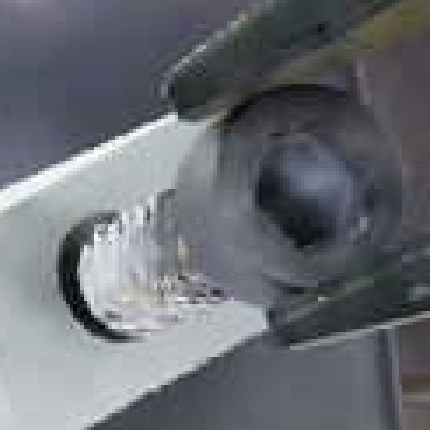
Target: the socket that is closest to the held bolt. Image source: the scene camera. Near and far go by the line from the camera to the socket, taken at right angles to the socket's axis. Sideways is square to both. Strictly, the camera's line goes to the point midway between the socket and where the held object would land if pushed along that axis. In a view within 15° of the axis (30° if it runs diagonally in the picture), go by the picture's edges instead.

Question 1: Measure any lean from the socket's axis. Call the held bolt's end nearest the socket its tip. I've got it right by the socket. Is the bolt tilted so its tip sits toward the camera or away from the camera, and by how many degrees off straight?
Tip away from the camera, 14°
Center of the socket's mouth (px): (116, 276)
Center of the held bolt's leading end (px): (133, 276)
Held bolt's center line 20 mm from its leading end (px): (209, 238)
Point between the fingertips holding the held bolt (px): (216, 219)
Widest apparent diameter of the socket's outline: 135 px
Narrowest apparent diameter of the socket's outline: 112 px
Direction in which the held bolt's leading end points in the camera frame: [-0.25, 0.12, 0.96]
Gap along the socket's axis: 2.4 mm
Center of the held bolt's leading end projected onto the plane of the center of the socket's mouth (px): (118, 282)
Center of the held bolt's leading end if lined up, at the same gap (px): (131, 270)
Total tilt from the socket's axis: 14°
